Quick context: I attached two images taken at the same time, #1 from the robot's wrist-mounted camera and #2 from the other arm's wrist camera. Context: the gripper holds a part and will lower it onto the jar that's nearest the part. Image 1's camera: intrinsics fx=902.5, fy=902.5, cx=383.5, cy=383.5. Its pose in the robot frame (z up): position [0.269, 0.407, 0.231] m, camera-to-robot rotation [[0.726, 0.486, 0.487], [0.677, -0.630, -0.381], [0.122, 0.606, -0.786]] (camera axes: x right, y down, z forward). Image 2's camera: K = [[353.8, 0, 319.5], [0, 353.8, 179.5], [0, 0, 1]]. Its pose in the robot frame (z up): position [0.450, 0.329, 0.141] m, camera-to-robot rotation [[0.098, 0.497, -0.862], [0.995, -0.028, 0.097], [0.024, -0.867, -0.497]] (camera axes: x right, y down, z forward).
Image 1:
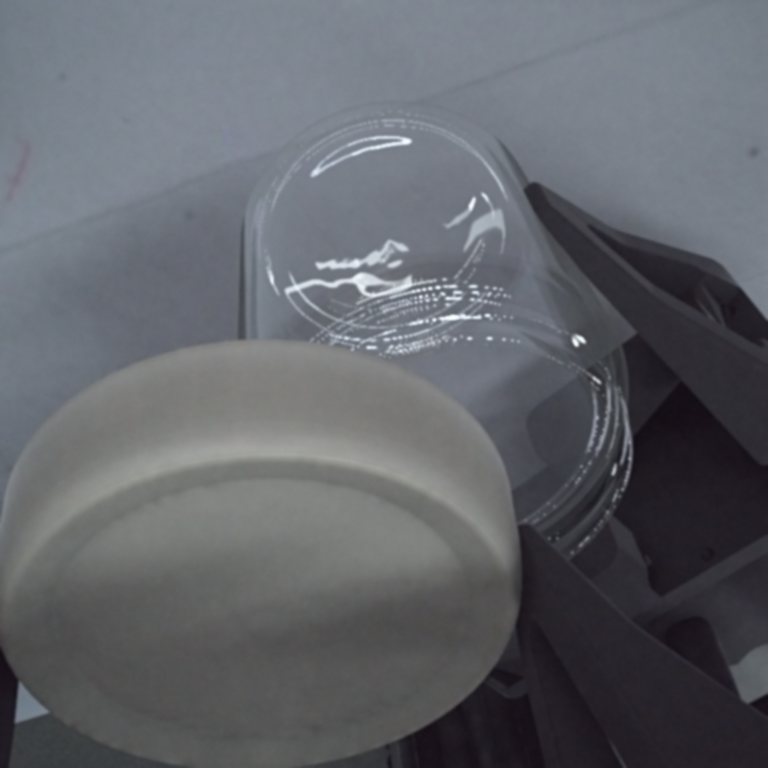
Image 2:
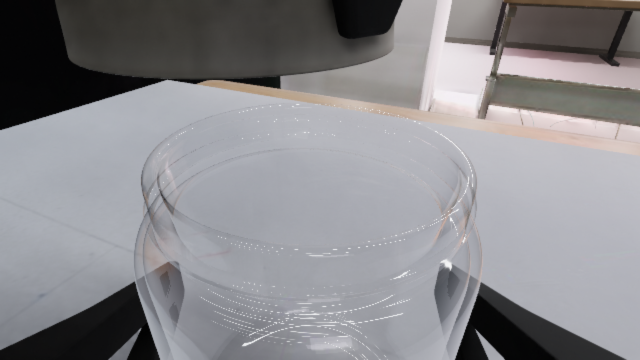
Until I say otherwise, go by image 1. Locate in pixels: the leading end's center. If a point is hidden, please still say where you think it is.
[266, 540]
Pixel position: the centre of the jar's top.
[452, 490]
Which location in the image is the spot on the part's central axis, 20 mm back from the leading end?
[267, 639]
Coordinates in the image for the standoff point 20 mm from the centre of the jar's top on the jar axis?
[472, 568]
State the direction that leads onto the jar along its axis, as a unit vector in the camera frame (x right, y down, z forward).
[-0.12, -0.61, 0.79]
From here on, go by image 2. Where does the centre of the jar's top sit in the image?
[311, 148]
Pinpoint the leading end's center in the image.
[243, 42]
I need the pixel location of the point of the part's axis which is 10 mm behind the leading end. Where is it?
[239, 3]
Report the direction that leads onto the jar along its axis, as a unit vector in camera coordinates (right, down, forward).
[-0.02, 0.87, 0.50]
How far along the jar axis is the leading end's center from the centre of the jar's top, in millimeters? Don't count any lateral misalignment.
18 mm
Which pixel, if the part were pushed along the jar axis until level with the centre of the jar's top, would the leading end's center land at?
[248, 104]
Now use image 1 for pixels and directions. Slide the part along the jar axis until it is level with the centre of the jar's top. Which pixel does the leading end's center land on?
[264, 468]
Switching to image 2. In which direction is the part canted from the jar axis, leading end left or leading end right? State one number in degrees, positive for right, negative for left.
1.3
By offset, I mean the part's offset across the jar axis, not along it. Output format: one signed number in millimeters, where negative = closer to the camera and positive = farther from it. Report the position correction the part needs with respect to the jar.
-33
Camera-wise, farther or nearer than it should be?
Farther
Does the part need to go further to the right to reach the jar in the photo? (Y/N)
Y
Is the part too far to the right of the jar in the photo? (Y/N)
N
